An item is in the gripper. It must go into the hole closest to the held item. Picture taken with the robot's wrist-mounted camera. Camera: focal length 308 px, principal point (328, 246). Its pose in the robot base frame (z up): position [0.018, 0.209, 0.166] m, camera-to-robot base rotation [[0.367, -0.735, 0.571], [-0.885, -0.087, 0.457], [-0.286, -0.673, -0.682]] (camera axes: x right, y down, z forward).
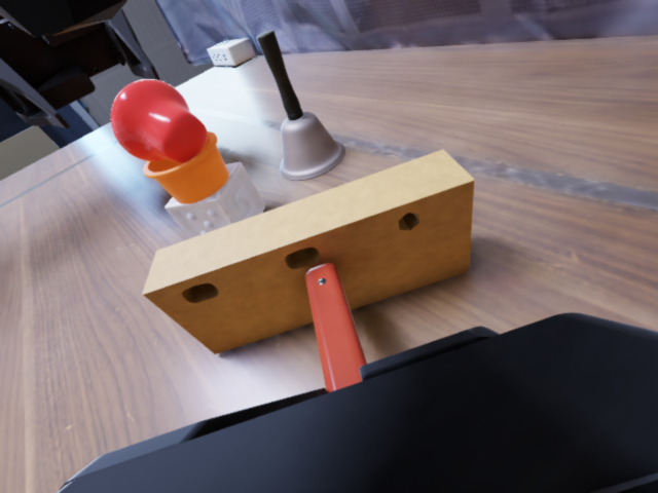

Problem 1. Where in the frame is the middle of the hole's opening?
(302, 258)
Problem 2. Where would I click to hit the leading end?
(320, 269)
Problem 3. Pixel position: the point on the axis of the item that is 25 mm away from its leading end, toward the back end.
(329, 305)
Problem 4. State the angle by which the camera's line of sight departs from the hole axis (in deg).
44
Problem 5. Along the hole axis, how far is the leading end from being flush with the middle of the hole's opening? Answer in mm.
2.6 mm
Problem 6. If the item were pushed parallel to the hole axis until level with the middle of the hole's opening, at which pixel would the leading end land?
(319, 266)
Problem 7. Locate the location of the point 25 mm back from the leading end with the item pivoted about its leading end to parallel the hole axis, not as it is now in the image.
(329, 308)
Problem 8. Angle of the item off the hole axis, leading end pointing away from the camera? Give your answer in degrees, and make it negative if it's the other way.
4
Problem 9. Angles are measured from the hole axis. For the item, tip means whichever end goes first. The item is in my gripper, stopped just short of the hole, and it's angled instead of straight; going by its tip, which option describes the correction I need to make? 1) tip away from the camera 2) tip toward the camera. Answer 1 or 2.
2
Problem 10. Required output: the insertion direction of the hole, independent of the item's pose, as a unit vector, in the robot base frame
[0.83, 0.55, 0.00]
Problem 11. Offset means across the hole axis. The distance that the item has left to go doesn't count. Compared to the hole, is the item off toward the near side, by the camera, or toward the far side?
Toward the far side, 8.5 mm.
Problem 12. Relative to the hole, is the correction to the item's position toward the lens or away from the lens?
Toward the lens
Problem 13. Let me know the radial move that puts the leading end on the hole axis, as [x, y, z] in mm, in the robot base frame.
[-3.4, 5.2, 9.9]
